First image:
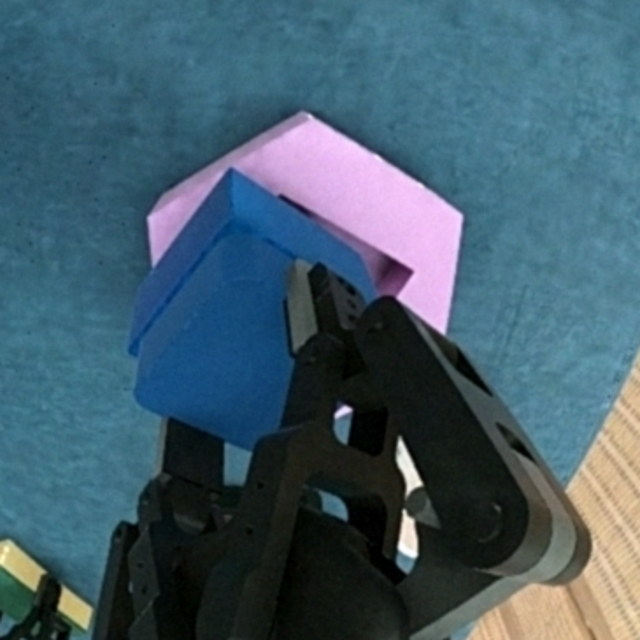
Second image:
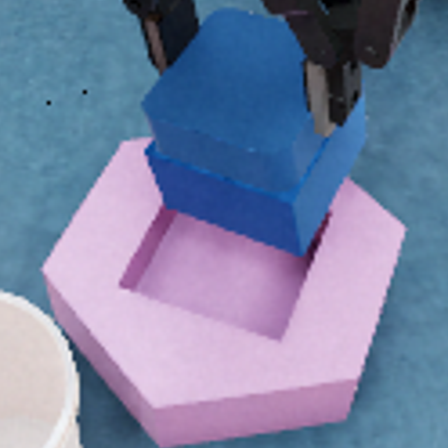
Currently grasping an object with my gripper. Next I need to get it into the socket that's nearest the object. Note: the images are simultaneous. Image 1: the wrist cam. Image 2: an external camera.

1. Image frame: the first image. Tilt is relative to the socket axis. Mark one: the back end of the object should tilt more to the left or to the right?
left

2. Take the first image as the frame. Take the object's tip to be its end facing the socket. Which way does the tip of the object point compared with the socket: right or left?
Left

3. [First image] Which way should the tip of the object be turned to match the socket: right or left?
Right

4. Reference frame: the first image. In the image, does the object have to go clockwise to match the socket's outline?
No.

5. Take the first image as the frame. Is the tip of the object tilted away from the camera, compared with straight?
No

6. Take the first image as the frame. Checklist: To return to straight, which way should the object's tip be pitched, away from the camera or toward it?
The tip should be pitched 12° away from the camera.

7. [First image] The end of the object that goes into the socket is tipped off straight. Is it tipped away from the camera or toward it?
toward

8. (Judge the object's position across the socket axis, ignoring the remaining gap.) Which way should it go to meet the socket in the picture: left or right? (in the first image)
Right

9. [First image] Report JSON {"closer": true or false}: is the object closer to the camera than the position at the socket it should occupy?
{"closer": true}
